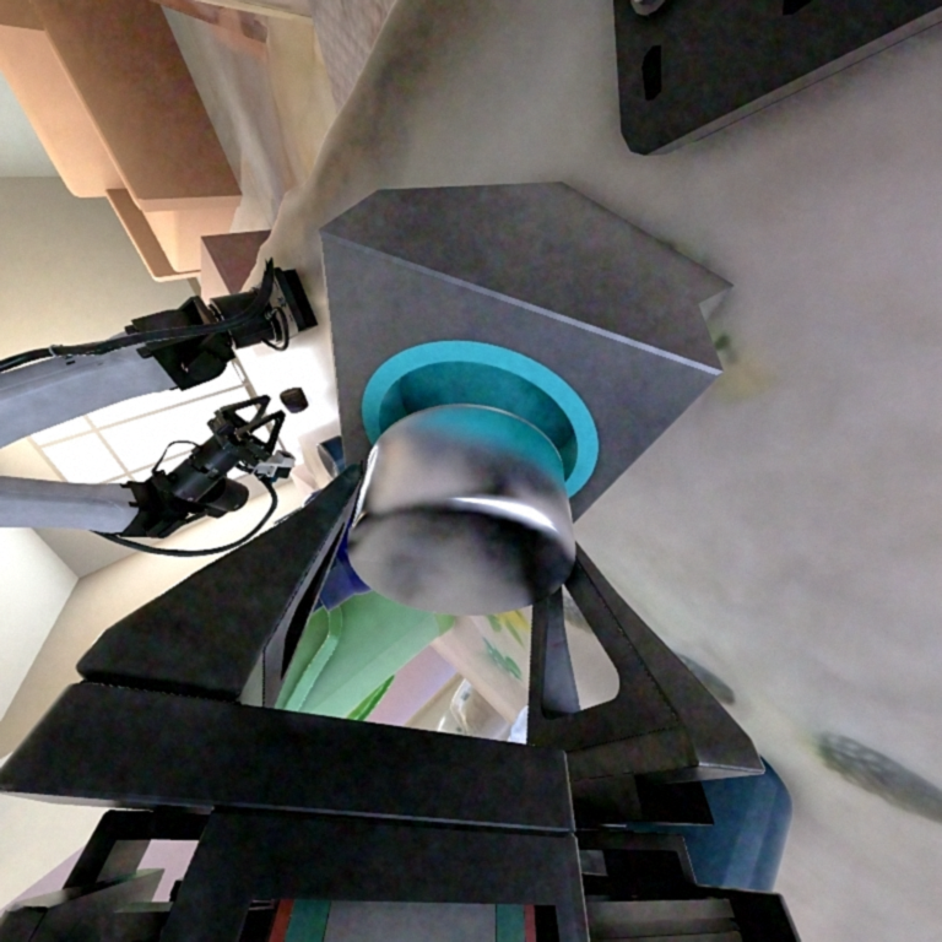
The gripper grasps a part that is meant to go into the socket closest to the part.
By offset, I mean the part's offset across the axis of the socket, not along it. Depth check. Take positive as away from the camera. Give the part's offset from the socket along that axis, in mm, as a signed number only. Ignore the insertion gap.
+8.0
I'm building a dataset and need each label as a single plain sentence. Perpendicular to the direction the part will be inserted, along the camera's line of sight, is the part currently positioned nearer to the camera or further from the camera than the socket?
It is positioned further from the camera.
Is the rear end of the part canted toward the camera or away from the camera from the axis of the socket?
toward
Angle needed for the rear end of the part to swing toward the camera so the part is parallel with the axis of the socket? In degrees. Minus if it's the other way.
-8.3
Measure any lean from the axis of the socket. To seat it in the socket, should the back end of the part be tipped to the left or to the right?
left
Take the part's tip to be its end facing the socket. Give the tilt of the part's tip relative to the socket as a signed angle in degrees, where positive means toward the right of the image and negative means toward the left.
-9.9°
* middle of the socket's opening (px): (474, 449)
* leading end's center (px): (465, 481)
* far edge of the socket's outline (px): (458, 500)
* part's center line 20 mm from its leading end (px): (463, 525)
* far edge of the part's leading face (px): (451, 535)
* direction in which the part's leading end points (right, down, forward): [0.03, -0.70, 0.71]
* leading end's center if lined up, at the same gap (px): (468, 468)
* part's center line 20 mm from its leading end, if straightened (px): (451, 527)
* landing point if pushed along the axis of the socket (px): (471, 462)
